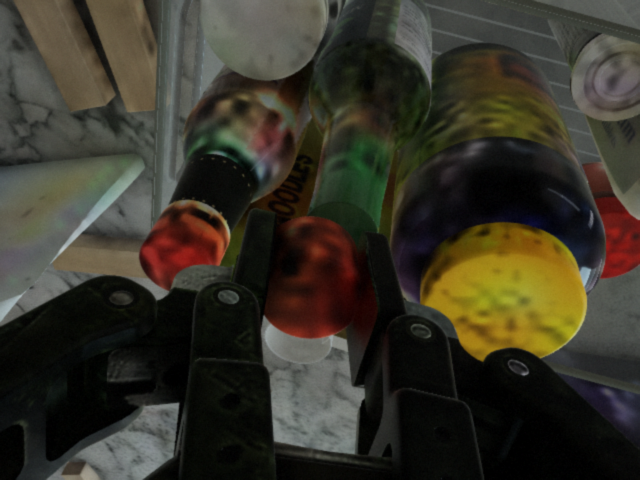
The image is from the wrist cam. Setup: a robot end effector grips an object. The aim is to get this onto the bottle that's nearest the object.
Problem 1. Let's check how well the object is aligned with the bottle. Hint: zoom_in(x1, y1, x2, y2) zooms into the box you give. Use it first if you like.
zoom_in(230, 120, 420, 310)
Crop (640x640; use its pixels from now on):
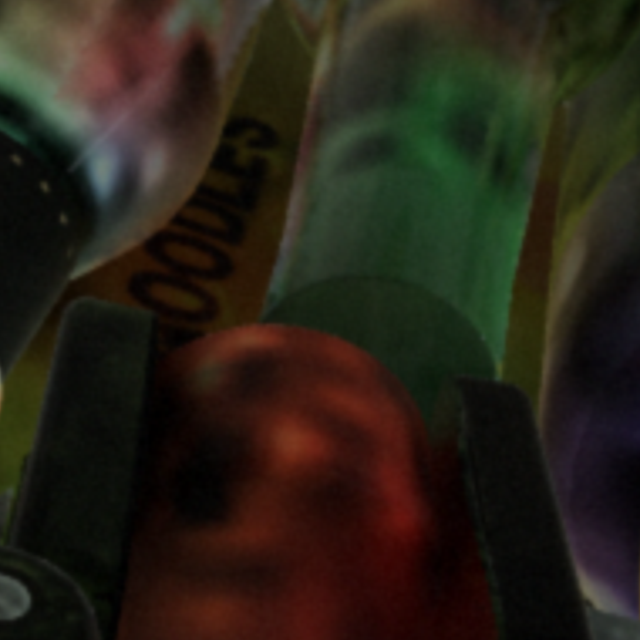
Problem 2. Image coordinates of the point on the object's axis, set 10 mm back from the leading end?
(269, 538)
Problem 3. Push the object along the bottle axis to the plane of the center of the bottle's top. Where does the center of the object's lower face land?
(301, 348)
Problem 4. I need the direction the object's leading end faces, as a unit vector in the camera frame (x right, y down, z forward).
[0.00, -0.54, 0.84]
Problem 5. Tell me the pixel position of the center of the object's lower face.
(271, 461)
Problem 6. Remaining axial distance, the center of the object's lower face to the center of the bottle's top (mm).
15.0 mm
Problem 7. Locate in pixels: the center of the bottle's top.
(372, 381)
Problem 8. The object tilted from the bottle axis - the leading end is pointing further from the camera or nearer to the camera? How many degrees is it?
6° further
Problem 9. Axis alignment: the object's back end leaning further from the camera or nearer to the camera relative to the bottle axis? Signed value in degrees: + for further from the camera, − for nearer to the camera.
-6
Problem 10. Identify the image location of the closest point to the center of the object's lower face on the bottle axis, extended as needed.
(348, 496)
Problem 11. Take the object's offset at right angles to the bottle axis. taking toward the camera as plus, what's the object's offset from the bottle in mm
+1.7 mm
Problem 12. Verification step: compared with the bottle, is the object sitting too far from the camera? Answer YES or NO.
NO
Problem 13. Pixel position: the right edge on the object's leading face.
(428, 486)
